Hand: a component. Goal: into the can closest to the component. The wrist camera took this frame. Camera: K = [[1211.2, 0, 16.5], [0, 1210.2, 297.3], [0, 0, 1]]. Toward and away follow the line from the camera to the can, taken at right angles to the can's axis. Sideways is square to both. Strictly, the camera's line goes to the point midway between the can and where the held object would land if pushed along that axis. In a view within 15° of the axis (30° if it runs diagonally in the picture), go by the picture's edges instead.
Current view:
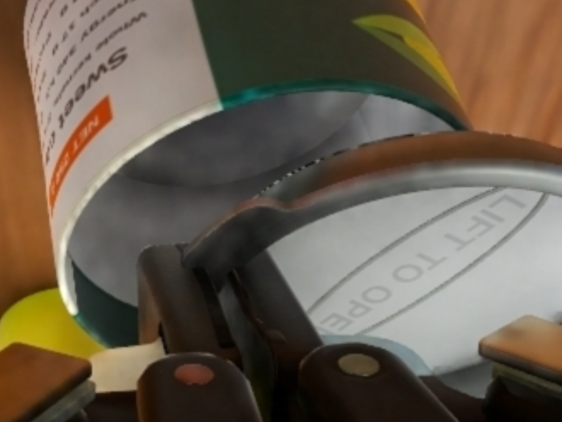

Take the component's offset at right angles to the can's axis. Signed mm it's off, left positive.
-16 mm

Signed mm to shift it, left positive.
16 mm

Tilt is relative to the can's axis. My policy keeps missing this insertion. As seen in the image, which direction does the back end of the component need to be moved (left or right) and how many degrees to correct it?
Right, 7 degrees

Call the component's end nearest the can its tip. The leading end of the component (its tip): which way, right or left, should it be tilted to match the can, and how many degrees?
Left, 7°
